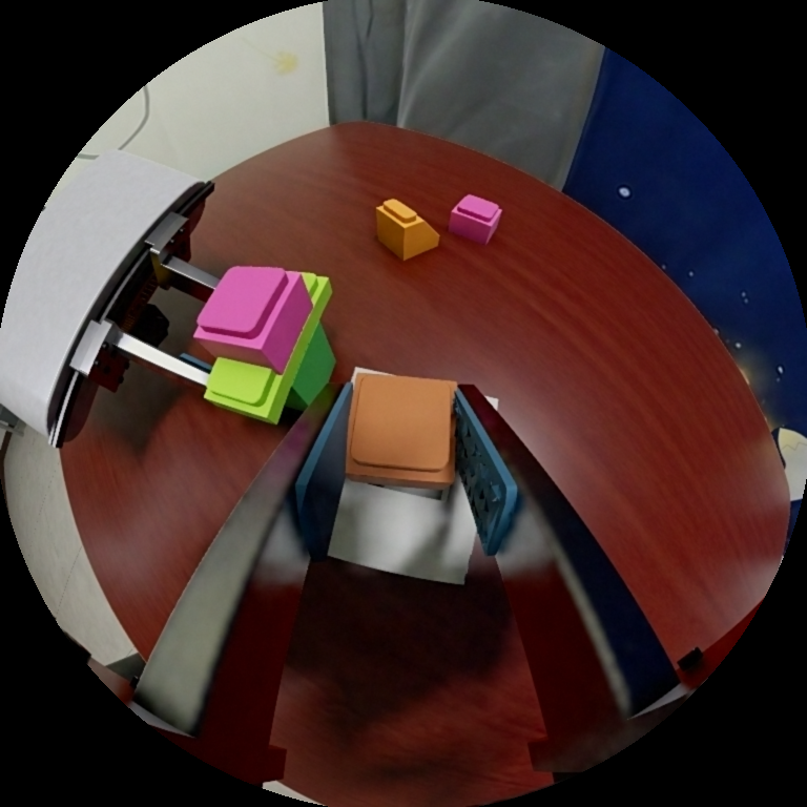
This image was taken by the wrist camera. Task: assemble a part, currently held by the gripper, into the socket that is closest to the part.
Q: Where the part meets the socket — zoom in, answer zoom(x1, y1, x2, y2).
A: zoom(270, 330, 490, 550)
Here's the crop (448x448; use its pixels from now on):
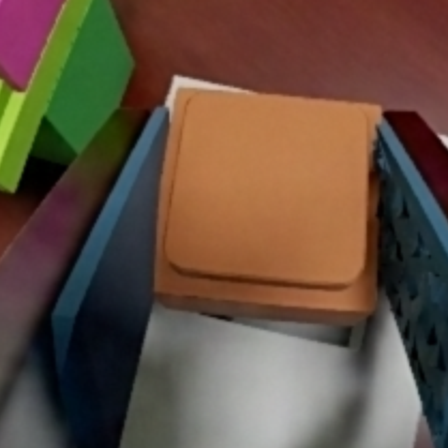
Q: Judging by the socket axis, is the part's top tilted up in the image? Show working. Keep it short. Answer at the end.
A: Leading end at [267, 228]
20 mm back along its center line: [269, 190]
If it were straight, that would be at [269, 199]
The difference has a component of 8.9 px up in the image
At about 6.92 px/mm, that's 8.9 / 6.92 = 1.3 mm
Its top leans asin(1.3 / 20) = 4° that way, so its leading end points down in the image
Final answer: yes
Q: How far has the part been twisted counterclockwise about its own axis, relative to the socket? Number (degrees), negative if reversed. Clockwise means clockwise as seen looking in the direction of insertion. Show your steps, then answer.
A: Across its leading end, its midline runs from [176, 219] to [357, 236]
Matched to the socket, that would run from [179, 207] to [356, 248]
So it's rolled about 8° counterclockwise
Final answer: 8
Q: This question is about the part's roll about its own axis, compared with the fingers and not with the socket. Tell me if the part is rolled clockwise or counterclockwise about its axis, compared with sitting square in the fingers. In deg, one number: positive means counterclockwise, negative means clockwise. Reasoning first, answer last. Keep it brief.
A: Across its leading end, its midline runs from [176, 219] to [357, 236]
Square in the fingers, that would run from [175, 227] to [357, 228]
So it's rolled about 5° clockwise
Final answer: -5
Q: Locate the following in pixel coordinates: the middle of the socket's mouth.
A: [283, 232]
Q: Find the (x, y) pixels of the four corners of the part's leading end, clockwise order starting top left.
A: [189, 136], [361, 152], [353, 326], [164, 308]
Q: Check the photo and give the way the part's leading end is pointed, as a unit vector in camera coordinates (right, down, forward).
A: [-0.03, 0.39, 0.92]
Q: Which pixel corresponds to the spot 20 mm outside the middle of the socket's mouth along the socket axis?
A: [289, 205]
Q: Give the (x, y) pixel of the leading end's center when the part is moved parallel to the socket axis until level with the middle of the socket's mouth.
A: [266, 230]
